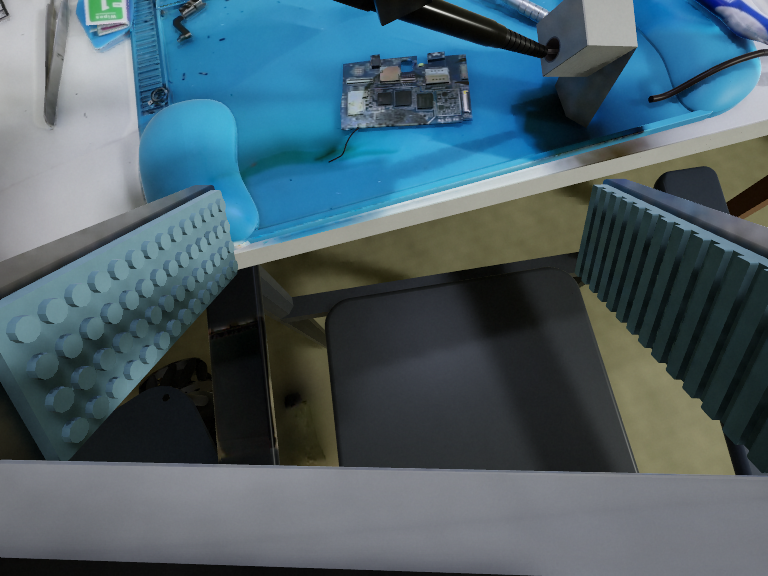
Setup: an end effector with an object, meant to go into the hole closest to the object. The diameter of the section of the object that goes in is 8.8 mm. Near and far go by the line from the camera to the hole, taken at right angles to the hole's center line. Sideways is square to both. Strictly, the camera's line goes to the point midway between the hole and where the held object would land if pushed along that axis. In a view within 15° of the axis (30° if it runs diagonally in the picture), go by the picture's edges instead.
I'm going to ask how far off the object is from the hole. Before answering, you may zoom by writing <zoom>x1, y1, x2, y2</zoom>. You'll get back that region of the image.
<zoom>470, 0, 570, 100</zoom>
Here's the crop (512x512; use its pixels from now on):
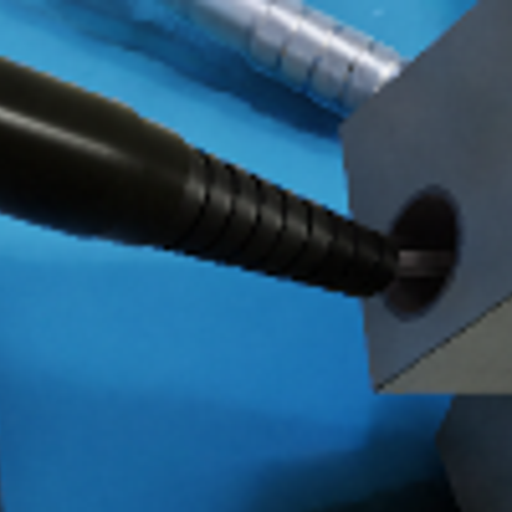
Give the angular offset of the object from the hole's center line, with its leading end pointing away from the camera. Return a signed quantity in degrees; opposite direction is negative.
7
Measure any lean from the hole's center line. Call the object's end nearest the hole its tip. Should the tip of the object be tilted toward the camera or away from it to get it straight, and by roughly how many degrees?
Toward the camera, 7°
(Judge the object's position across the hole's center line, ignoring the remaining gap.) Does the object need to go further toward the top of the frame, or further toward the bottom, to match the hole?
Further toward the top
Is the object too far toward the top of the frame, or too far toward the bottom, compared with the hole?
Too far toward the bottom
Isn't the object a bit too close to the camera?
No
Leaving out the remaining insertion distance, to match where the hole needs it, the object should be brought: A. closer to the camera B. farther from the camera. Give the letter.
A
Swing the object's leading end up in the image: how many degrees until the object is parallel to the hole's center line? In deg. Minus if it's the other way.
11
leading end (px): [381, 270]
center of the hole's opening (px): [419, 254]
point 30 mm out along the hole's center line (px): [196, 249]
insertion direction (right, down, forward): [0.93, -0.17, 0.32]
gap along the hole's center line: 3 mm
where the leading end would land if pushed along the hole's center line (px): [403, 270]
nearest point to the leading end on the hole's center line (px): [397, 253]
